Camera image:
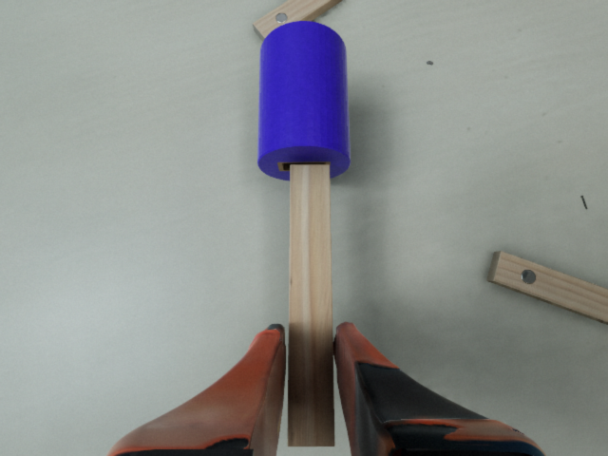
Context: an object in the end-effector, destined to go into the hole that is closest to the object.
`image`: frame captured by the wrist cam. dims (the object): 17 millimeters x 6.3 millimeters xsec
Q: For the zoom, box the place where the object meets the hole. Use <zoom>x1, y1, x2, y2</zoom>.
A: <zoom>200, 120, 390, 310</zoom>
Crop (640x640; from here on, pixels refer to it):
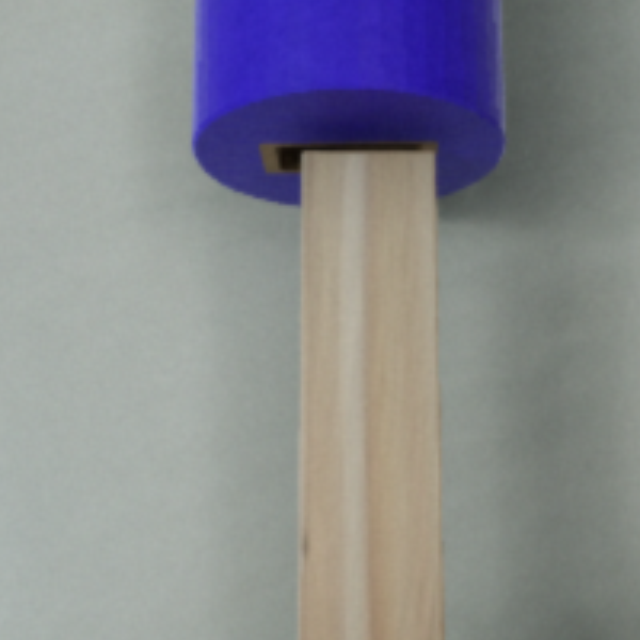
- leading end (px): [368, 158]
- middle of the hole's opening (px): [349, 158]
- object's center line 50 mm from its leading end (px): [370, 550]
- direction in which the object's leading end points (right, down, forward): [0.00, -0.98, 0.19]
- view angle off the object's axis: 66.9°
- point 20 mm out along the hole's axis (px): [350, 300]
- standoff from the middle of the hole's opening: 2.7 mm
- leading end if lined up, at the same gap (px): [349, 176]
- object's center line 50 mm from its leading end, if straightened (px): [373, 550]
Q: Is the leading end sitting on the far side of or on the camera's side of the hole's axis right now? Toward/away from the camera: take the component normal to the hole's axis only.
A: camera's side
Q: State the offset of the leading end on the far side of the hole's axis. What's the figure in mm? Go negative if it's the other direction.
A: -6.4
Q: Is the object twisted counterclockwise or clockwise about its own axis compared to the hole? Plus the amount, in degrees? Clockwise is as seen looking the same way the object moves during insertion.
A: clockwise, 0.1°
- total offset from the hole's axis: 6.9 mm
